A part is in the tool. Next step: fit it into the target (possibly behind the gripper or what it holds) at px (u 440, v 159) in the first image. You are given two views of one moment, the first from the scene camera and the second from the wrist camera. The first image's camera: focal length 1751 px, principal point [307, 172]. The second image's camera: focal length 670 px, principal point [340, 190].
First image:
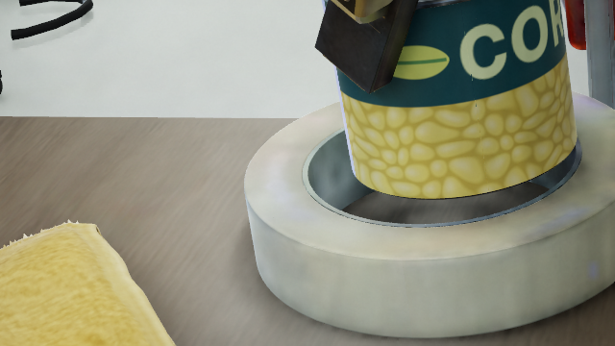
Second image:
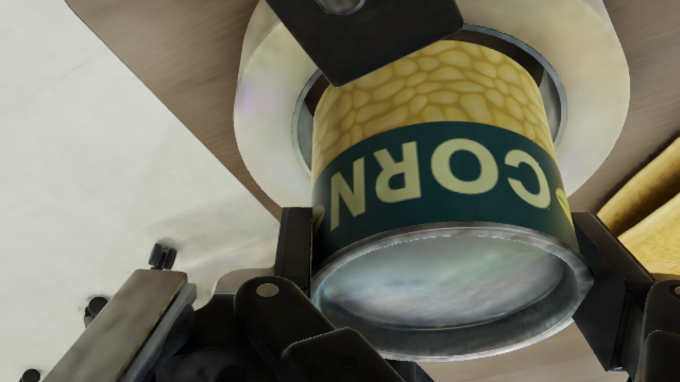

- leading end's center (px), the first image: [463, 150]
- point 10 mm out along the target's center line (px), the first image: [437, 127]
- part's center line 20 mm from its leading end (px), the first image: [453, 85]
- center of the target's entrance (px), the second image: [427, 135]
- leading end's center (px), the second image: [426, 126]
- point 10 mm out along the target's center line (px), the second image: [429, 160]
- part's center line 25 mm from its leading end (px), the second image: [433, 198]
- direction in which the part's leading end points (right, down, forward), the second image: [0.00, -0.80, 0.59]
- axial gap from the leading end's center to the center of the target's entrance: 4.1 mm
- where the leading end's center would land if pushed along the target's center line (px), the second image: [425, 116]
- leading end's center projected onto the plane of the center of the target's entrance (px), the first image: [464, 163]

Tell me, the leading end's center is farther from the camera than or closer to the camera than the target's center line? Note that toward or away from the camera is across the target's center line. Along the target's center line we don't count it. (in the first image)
closer

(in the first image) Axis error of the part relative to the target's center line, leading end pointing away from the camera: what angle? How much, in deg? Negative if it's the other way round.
-3

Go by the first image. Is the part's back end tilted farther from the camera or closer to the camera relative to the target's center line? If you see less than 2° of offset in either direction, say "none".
farther
